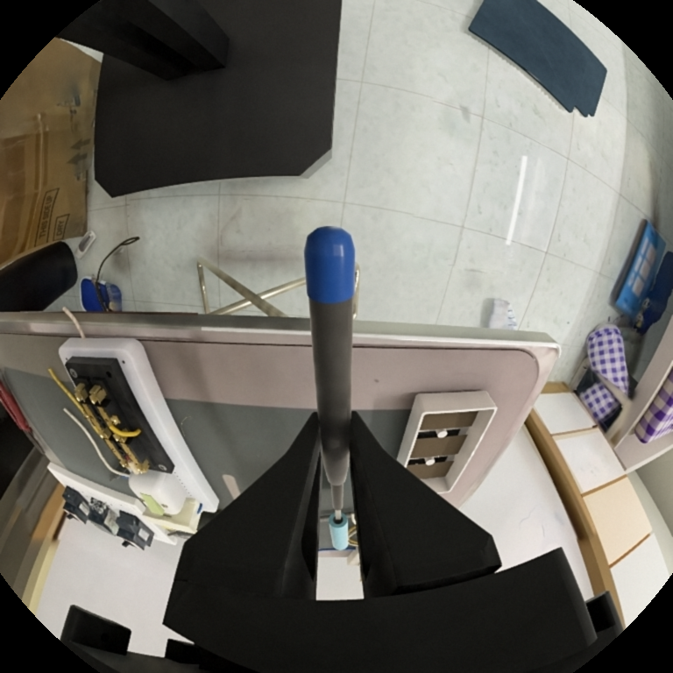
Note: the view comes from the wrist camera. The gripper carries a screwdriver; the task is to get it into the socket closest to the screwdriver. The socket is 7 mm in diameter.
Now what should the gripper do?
Swing the screwdriver's rear end 6° away from the camera, pivoting on its leading end. Shift the screwdriver 0.6 mm away from the camera. Then slide it straight in.
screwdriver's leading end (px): [338, 518]
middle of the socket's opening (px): [338, 519]
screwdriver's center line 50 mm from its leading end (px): [337, 494]
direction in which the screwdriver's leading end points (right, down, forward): [0.02, 0.81, 0.59]
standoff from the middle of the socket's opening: 3.2 mm
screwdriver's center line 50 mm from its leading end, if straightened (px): [335, 486]
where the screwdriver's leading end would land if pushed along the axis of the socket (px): [338, 520]
